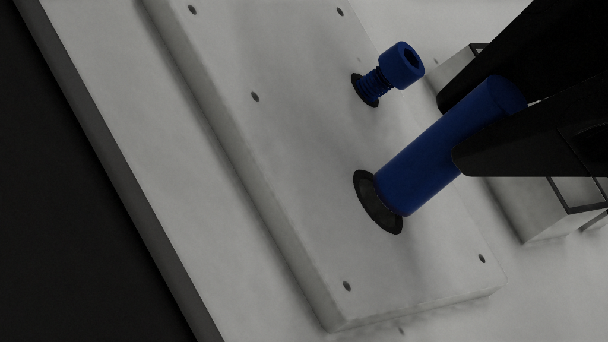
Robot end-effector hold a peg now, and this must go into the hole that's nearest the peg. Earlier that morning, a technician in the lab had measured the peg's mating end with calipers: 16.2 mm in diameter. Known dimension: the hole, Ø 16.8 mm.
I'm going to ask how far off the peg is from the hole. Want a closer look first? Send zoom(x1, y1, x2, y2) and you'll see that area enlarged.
zoom(330, 60, 570, 300)
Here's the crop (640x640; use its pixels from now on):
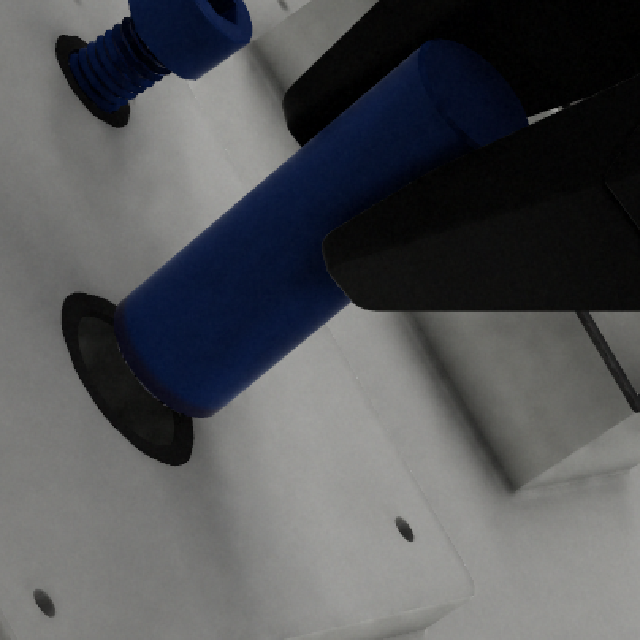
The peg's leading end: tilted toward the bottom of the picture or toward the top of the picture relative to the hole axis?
Down
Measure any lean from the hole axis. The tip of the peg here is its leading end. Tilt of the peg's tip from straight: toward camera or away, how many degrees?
Away, 7°
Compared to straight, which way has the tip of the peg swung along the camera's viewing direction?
Away from the camera
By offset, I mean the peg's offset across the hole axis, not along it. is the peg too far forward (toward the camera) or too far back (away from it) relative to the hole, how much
too far back, 2 mm
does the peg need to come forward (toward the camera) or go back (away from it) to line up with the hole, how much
forward, 2 mm
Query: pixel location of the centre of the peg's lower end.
(166, 359)
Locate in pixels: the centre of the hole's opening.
(129, 378)
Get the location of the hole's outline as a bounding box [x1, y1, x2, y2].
[77, 311, 180, 446]
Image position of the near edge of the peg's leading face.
(135, 381)
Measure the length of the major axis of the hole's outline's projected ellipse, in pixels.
155
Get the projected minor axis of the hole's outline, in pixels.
64
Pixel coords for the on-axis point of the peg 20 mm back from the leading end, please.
(287, 256)
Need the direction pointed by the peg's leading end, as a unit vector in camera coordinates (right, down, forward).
[-0.63, 0.56, 0.53]
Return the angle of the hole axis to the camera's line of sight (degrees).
66
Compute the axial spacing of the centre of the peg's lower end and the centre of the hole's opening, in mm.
4
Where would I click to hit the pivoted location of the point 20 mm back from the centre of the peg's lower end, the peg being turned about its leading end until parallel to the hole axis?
(305, 264)
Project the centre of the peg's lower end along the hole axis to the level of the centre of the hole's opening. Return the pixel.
(139, 377)
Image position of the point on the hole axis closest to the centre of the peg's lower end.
(156, 360)
